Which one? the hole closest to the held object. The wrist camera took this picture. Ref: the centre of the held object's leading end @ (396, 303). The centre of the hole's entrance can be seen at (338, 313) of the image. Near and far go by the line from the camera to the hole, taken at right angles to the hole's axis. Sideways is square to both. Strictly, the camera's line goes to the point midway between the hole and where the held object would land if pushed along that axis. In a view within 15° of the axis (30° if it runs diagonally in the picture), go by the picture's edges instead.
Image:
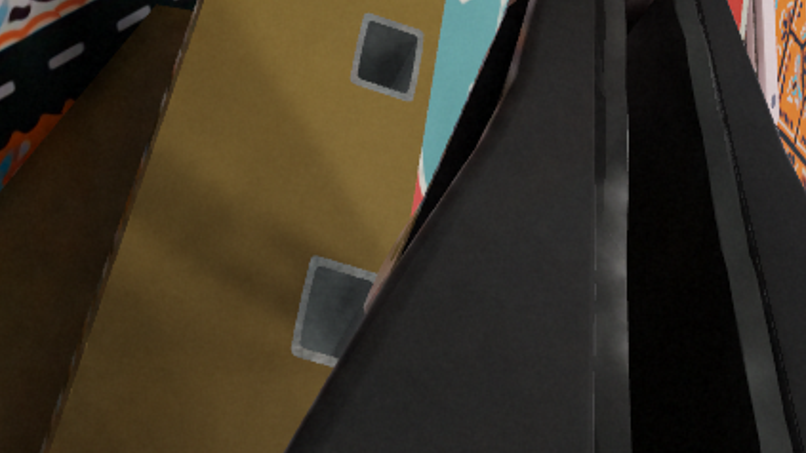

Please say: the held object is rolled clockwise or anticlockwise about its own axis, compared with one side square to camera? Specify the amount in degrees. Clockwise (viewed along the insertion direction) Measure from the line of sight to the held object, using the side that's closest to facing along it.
9.2° anticlockwise
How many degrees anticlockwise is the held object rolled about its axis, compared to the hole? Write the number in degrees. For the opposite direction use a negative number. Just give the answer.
-12.2
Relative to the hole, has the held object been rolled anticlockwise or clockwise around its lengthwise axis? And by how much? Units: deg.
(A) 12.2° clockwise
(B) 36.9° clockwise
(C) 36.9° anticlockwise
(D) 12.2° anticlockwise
A
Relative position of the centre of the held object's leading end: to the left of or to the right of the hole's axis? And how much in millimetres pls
5.7 mm right
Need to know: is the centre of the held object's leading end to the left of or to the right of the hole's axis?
right
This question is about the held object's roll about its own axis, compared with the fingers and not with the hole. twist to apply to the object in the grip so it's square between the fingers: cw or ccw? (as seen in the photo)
ccw
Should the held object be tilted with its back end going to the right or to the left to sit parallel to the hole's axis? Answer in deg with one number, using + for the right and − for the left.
-1.3
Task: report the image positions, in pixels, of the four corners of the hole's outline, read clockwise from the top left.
(315, 264), (375, 282), (361, 365), (298, 346)
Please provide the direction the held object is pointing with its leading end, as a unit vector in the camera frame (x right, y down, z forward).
[-0.39, 0.68, 0.62]
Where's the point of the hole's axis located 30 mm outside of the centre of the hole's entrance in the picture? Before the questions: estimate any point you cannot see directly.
(415, 181)
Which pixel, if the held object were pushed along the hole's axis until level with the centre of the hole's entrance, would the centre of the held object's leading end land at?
(381, 327)
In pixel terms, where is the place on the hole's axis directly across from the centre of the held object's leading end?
(352, 288)
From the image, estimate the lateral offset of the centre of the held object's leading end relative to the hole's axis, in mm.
6.0
